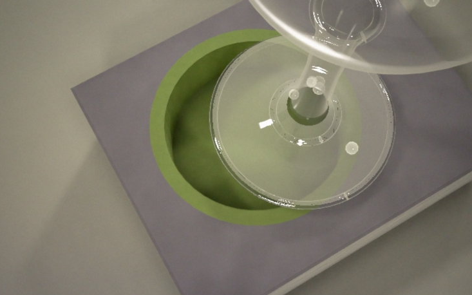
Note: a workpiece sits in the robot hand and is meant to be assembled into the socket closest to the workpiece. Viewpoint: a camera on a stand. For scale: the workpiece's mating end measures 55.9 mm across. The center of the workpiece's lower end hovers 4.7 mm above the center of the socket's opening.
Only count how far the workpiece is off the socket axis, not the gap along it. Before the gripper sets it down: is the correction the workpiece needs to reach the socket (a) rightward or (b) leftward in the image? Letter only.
b
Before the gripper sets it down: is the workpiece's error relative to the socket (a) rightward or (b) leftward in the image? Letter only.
a
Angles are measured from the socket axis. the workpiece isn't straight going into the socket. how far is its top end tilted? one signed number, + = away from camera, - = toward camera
-3°
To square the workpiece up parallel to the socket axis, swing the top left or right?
Left
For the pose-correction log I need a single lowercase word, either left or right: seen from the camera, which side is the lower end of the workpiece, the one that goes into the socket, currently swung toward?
left
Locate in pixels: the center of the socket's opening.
[255, 121]
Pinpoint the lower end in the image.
[302, 118]
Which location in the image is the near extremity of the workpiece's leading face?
[294, 209]
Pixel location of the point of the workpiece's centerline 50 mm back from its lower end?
[333, 42]
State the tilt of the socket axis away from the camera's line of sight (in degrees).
23 deg
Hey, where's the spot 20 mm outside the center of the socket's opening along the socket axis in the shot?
[255, 93]
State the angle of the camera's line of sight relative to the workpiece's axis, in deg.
21 deg
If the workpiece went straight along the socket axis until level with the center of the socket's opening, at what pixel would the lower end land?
[301, 124]
